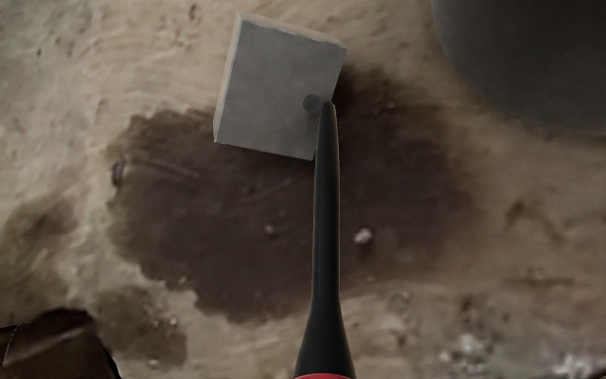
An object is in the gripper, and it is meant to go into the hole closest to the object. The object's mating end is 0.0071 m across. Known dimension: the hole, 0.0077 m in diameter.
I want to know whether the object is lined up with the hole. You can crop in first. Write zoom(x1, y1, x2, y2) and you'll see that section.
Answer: zoom(270, 50, 370, 150)
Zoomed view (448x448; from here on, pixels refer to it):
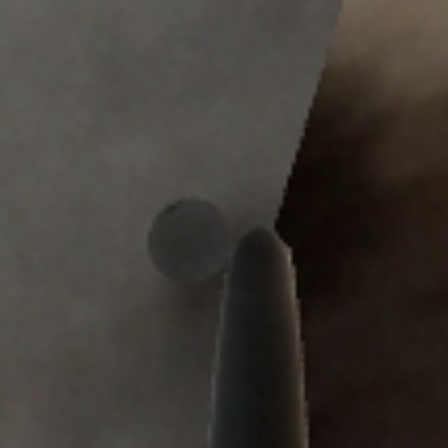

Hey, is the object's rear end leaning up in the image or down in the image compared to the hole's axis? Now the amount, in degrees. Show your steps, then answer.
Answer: Leading end at [260, 242]
20 mm back along its center line: [258, 365]
If it were straight, that would be at [313, 320]
The difference has a component of 45.5 px down in the image
At about 11.72 px/mm, that's 45.5 / 11.72 = 3.9 mm
Its rear end leans asin(3.9 / 20) = 11° that way, so its leading end points up in the image
=> Down, 11°

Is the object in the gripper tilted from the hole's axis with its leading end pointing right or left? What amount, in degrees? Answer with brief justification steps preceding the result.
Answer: Leading end at [260, 242]
20 mm back along its center line: [258, 365]
If it were straight, that would be at [313, 320]
The difference has a component of 51.4 px left
At about 12.03 px/mm, that's 51.4 / 12.03 = 4.3 mm
Its rear end leans asin(4.3 / 20) = 12° that way, so its leading end points right
=> Right, 12°

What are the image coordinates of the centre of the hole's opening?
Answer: [190, 241]

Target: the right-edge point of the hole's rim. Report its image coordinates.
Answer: [233, 238]

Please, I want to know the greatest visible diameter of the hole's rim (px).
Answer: 88 px

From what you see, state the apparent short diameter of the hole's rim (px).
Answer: 82 px

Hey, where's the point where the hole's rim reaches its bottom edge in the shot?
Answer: [190, 283]

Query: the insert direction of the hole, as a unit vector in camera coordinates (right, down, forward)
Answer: [-0.17, -0.46, 0.87]

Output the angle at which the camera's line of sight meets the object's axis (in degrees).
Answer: 29°

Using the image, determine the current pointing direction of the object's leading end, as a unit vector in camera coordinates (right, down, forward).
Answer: [0.05, -0.63, 0.78]

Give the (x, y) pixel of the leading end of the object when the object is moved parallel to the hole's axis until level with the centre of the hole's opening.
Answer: [257, 239]

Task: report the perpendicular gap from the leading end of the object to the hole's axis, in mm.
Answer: 6.1 mm
